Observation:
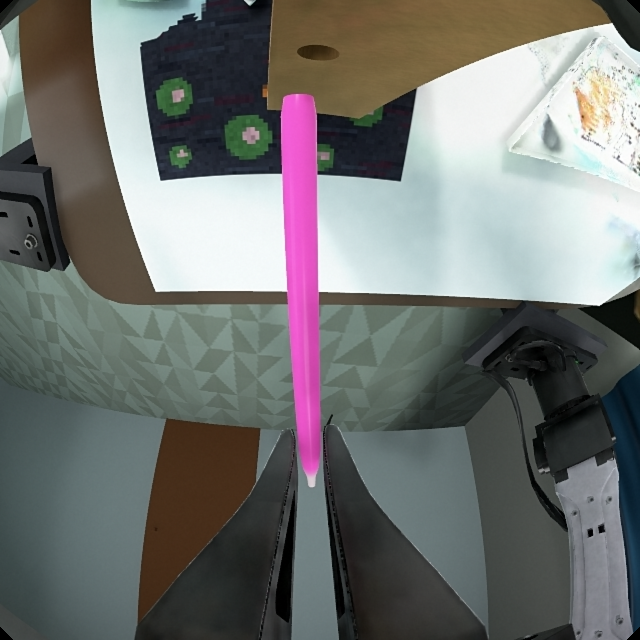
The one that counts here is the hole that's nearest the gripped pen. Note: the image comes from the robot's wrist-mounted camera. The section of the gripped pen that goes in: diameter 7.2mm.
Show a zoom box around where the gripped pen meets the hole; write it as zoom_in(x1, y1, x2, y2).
zoom_in(160, 0, 420, 260)
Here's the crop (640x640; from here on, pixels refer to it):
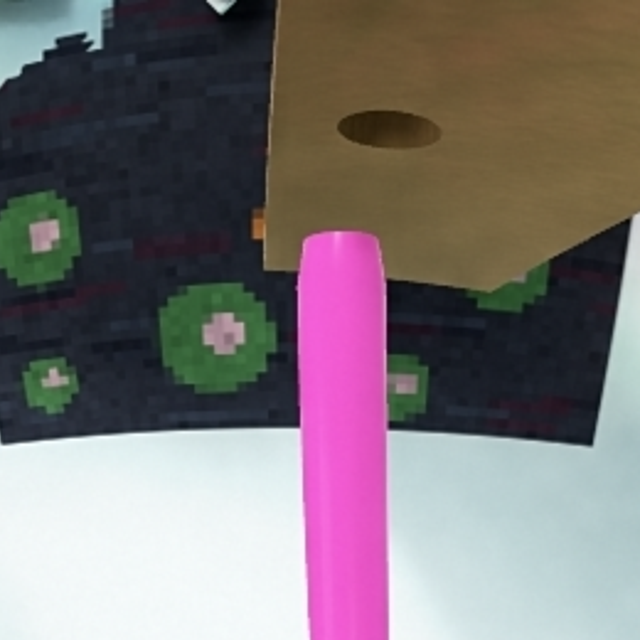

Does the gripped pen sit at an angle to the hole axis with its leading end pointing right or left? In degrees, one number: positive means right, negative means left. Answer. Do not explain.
-5

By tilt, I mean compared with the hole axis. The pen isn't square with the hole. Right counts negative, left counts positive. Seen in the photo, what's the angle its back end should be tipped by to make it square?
5°

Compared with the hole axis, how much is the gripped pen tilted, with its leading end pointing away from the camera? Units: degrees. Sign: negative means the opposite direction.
-1

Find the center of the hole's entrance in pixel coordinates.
(389, 130)

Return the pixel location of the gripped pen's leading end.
(340, 240)

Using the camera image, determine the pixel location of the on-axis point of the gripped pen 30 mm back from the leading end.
(347, 580)

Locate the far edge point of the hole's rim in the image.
(386, 148)

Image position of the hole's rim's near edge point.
(392, 110)

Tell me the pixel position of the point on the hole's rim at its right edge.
(442, 136)

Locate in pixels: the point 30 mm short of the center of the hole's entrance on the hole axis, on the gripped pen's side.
(361, 456)

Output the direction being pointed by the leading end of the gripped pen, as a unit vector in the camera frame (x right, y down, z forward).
[-0.01, -0.89, -0.46]

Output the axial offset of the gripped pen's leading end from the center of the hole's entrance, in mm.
11.1 mm

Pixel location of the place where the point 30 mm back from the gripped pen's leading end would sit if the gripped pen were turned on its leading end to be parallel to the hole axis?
(316, 581)

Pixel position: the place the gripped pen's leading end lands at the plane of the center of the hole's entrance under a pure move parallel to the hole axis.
(351, 127)

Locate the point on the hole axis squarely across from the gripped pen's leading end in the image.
(379, 243)
